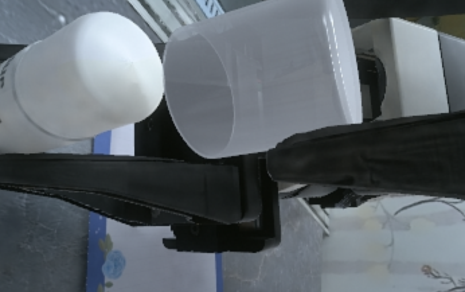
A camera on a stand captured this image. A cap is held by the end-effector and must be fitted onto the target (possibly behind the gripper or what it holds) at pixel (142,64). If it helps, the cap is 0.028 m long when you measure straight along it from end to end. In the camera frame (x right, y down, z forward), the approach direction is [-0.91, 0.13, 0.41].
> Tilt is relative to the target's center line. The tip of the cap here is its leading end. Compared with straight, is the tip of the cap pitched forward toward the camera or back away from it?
The tip is pitched forward toward the camera.

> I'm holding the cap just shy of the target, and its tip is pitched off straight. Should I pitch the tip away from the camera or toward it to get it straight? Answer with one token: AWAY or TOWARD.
AWAY
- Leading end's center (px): (204, 93)
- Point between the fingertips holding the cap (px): (282, 76)
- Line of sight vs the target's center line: 51 deg
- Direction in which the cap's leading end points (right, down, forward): [-0.92, 0.14, 0.38]
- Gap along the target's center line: 14 mm
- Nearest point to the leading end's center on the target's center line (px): (197, 48)
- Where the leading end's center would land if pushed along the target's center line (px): (149, 105)
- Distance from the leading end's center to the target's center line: 9 mm
